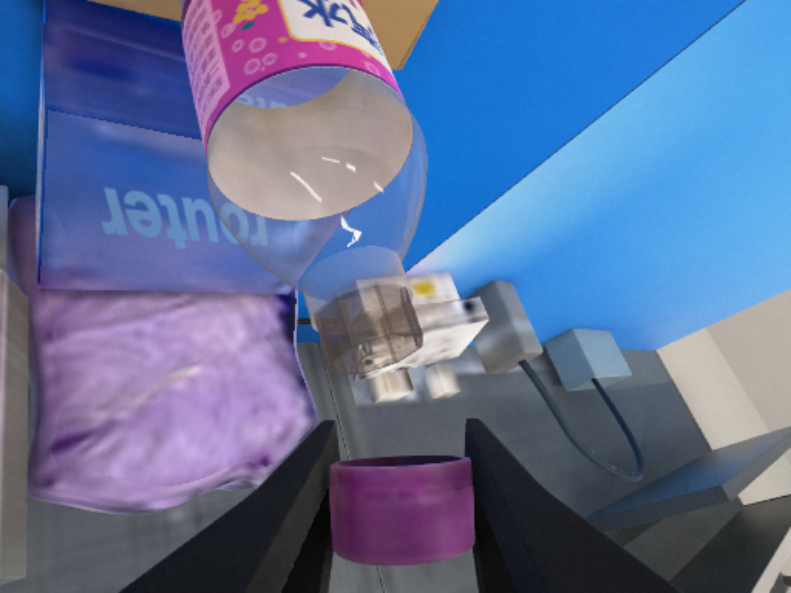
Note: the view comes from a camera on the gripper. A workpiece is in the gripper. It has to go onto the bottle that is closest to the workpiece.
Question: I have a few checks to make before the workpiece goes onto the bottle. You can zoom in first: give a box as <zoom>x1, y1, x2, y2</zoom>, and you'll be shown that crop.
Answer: <zoom>270, 243, 620, 593</zoom>
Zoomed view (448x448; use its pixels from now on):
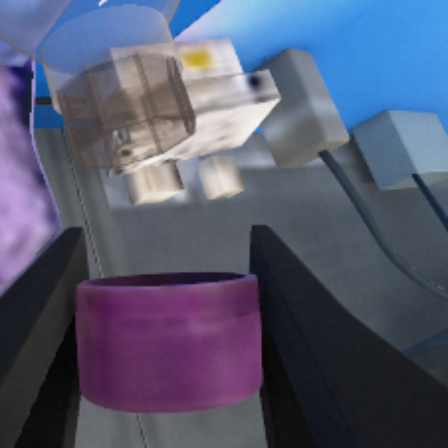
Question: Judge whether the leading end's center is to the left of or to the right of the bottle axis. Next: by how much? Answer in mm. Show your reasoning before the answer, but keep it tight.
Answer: Leading end at (166, 278), bottle at (136, 143)
Gap along the axis ≈ 24.8 mm
Pushed straight on, it lands at (125, 142)
Its miss has a component of 10.8 px left
Scale that way ≈ 5.46 px/mm
Offset = 10.8 / 5.46 = 2.0 mm
So: Left, 2.0 mm
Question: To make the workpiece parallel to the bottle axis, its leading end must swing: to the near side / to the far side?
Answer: Far side
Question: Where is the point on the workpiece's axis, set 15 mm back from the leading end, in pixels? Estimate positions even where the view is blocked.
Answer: (170, 376)
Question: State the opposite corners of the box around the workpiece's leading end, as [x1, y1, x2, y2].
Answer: [75, 271, 258, 287]
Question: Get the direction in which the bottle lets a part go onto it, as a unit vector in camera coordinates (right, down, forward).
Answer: [-0.30, -0.86, 0.40]
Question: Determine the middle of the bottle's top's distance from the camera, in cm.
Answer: 11.9 cm
